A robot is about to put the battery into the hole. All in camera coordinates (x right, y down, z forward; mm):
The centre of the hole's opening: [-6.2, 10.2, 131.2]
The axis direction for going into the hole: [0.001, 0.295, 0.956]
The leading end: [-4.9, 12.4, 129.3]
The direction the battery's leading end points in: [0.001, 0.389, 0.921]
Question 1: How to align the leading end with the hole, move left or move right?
left

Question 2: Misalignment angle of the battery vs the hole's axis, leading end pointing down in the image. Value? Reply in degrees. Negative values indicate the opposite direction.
6

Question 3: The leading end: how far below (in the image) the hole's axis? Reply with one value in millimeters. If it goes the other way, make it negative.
2.7
